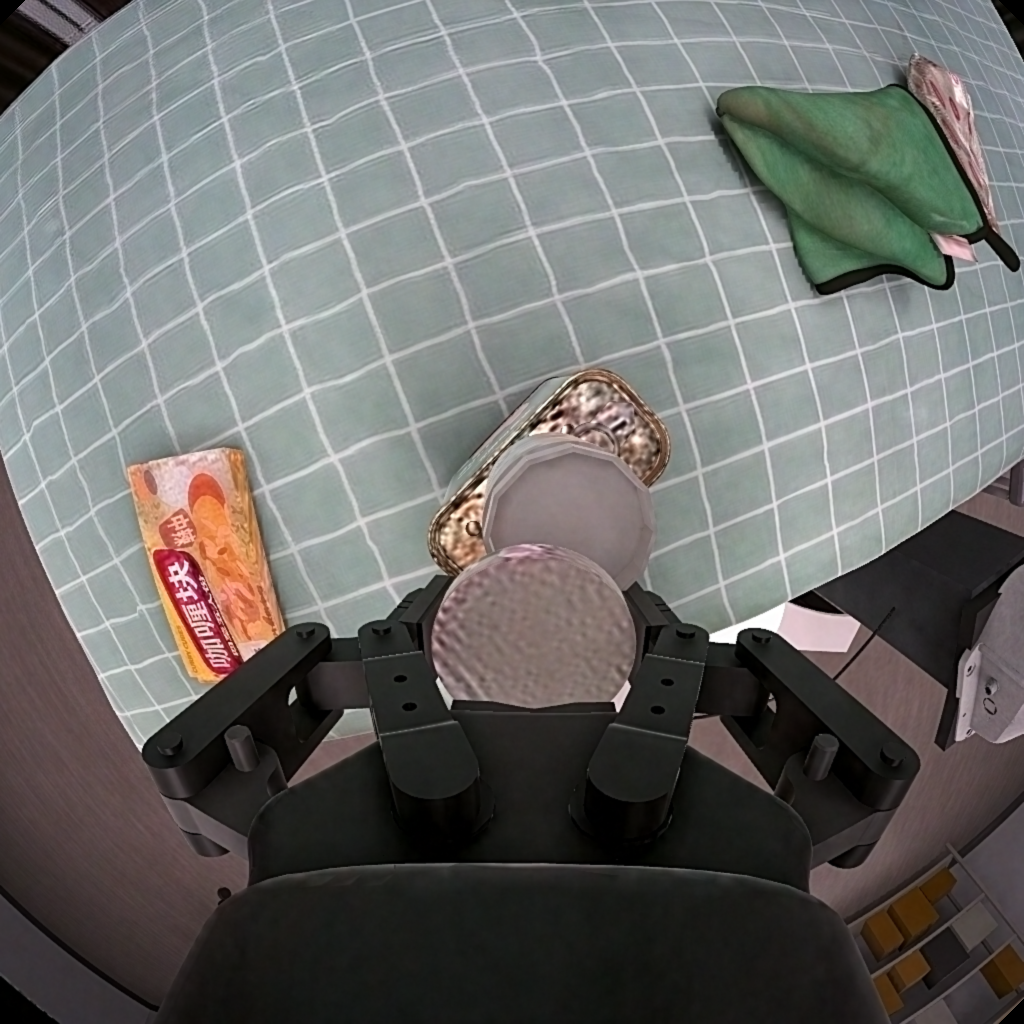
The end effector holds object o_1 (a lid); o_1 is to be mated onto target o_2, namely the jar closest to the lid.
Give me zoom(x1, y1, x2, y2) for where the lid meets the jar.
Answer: zoom(280, 370, 750, 840)
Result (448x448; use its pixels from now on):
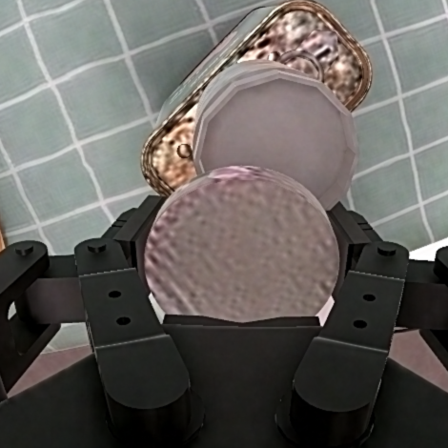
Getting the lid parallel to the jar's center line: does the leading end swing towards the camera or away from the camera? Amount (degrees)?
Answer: 3 degrees towards
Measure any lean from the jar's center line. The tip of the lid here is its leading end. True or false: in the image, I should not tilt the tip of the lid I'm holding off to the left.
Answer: False
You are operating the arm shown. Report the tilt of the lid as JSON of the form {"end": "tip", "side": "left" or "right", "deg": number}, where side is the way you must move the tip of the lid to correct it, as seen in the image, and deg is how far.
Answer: {"end": "tip", "side": "left", "deg": 6}
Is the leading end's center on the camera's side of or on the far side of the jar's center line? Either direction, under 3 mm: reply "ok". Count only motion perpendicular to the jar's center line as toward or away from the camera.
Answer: Far side
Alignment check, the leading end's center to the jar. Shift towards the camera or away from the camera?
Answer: Towards
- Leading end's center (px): (241, 252)
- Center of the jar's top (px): (279, 158)
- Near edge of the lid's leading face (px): (210, 170)
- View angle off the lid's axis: 29 degrees
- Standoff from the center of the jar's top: 5.2 mm
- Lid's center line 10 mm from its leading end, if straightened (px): (245, 270)
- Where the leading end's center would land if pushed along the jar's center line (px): (240, 244)
